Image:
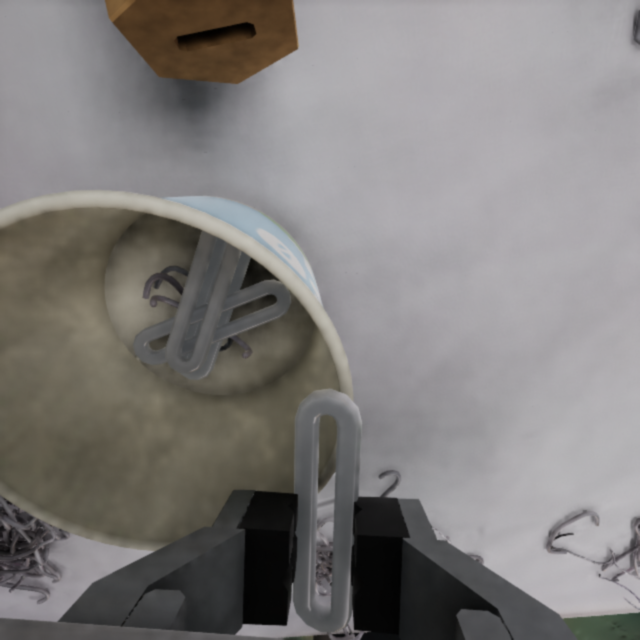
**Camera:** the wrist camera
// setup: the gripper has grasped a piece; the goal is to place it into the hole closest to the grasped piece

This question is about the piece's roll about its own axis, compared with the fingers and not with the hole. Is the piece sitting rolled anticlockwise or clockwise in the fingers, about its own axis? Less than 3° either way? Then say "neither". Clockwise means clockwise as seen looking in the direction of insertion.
Anticlockwise
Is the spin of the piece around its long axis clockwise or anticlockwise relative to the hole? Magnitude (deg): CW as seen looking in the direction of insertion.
Anticlockwise, 13°
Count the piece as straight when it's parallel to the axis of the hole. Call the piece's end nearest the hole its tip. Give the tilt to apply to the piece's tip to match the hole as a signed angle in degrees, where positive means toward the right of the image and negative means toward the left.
-11°
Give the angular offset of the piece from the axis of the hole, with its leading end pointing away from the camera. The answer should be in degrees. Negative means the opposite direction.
-5
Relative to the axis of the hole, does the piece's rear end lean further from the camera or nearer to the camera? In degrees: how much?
Further, 5°
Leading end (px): [329, 390]
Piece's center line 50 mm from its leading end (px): [323, 591]
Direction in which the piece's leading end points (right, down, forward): [0.02, -0.98, -0.19]
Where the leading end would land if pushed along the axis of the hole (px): [264, 28]
